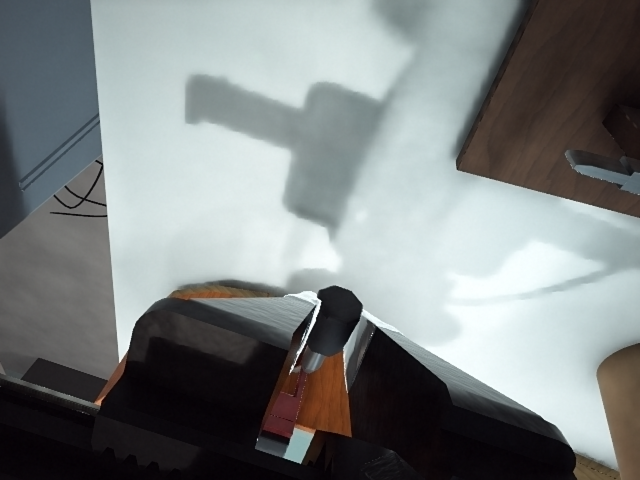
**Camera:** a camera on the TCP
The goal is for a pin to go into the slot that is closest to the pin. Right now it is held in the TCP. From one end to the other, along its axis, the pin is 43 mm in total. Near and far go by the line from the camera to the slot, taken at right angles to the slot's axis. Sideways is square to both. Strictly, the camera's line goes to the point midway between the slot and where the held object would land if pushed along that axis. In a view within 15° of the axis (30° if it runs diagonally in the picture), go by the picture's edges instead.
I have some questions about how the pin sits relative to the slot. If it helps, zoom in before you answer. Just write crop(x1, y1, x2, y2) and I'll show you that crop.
crop(260, 320, 390, 450)
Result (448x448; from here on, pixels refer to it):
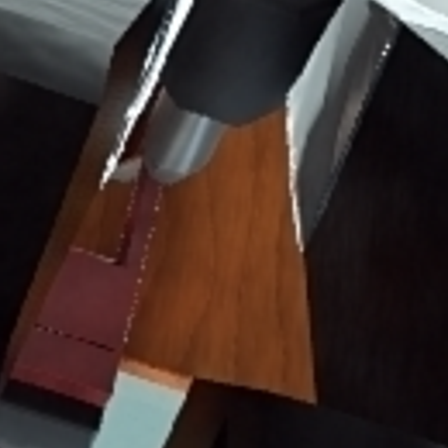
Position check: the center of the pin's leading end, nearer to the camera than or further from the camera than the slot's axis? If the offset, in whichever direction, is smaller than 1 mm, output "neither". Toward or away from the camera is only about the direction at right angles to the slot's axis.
Nearer
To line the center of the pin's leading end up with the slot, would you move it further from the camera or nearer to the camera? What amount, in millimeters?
Further, 2.5 mm
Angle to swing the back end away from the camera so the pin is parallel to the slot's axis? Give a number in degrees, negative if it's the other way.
-4
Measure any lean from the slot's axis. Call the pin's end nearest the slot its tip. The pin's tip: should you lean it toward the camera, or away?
away
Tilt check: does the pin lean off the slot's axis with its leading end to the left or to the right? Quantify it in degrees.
Left, 1°
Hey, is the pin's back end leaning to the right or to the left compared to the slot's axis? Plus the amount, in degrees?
Right, 1°
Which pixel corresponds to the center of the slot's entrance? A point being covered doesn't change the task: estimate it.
(105, 159)
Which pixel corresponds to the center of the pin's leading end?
(165, 164)
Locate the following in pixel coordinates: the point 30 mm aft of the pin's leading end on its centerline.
(241, 14)
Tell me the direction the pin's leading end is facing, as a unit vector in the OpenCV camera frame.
[-0.29, 0.73, 0.62]
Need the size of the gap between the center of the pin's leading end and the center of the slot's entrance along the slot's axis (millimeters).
9.1 mm
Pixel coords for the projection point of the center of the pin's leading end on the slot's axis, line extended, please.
(120, 122)
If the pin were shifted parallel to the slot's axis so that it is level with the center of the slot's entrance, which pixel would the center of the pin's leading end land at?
(148, 200)
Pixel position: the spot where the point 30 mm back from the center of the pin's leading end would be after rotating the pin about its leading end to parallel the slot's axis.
(232, 26)
